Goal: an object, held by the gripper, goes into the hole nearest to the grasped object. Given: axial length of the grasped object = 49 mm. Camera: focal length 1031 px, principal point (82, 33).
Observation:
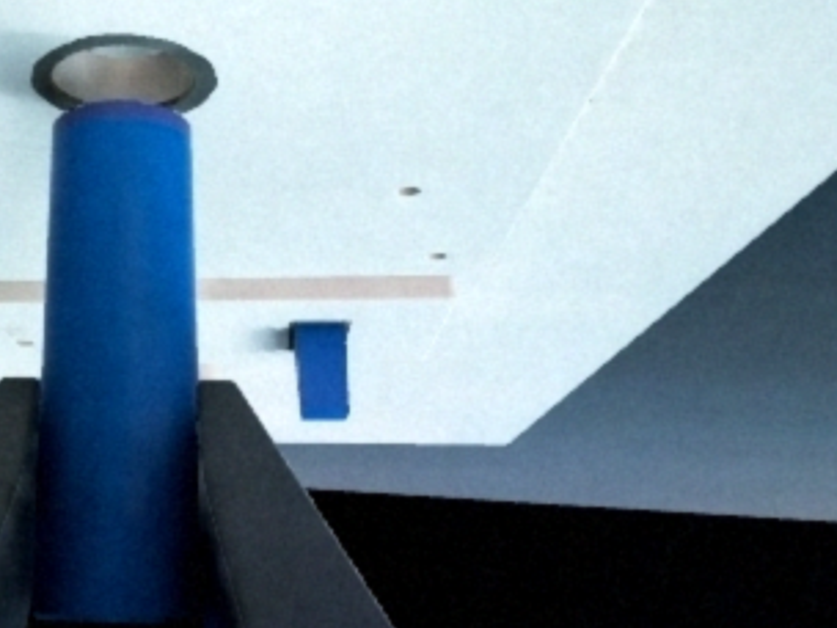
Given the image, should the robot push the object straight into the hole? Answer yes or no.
Yes. It's lined up and straight, so slide it straight in.
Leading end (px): (121, 127)
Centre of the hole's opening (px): (123, 81)
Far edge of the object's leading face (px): (121, 153)
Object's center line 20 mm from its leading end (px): (119, 301)
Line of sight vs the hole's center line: 62 degrees
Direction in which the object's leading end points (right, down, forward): [0.03, -0.88, 0.48]
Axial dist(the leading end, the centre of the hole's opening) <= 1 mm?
No
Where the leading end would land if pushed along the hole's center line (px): (122, 80)
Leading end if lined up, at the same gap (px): (122, 127)
